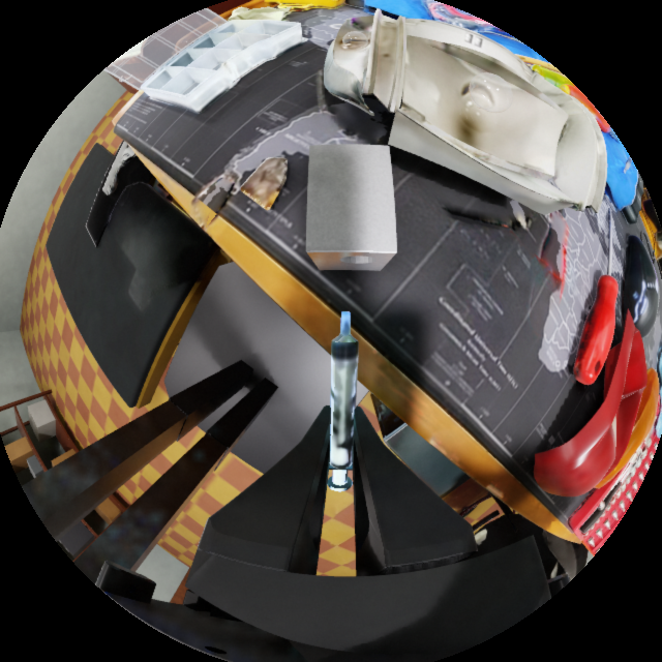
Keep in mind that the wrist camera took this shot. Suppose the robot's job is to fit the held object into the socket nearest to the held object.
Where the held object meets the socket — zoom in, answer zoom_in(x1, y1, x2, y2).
zoom_in(210, 180, 440, 410)
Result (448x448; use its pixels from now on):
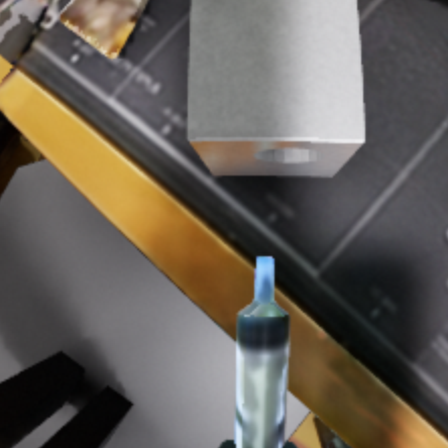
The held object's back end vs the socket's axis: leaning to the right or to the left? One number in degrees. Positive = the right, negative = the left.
-0.8
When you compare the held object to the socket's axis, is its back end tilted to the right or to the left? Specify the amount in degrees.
0.8 degrees left
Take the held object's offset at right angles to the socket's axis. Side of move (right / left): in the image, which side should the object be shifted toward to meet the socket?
Right
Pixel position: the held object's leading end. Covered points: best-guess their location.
(265, 256)
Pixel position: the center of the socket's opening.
(289, 156)
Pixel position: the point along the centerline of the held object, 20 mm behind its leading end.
(262, 350)
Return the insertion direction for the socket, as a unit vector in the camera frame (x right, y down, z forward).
[0.01, -1.00, -0.10]
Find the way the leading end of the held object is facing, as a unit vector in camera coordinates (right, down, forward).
[0.02, -0.99, -0.10]
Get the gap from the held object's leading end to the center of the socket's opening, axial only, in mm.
21.4
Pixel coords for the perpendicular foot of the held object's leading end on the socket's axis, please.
(289, 256)
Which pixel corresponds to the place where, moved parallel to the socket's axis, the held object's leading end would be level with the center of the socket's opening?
(265, 155)
